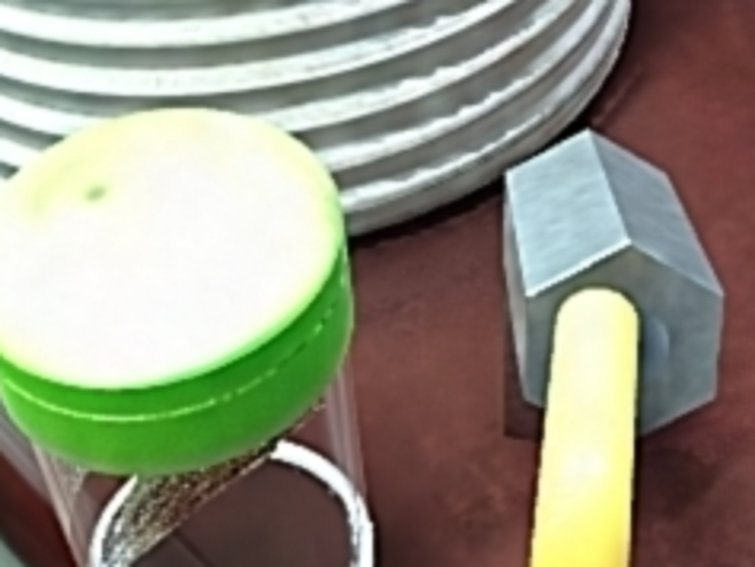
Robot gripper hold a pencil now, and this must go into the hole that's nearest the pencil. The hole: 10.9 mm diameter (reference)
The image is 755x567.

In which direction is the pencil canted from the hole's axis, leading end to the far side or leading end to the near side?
near side
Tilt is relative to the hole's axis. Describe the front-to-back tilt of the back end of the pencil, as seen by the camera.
Leaning away from the camera
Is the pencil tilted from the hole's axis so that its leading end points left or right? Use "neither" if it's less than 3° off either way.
right
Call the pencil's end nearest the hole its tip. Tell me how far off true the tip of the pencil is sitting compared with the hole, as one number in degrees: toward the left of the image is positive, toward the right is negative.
-11°
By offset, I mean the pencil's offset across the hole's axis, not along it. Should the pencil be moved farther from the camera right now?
Yes
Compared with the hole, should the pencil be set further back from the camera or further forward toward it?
Further back
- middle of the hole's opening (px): (623, 348)
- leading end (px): (597, 324)
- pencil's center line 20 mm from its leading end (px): (590, 425)
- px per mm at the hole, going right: 8.4
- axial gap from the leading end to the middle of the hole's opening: 2.9 mm
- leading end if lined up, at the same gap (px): (626, 357)
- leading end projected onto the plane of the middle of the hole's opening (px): (595, 315)
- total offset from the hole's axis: 5.6 mm
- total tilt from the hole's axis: 14°
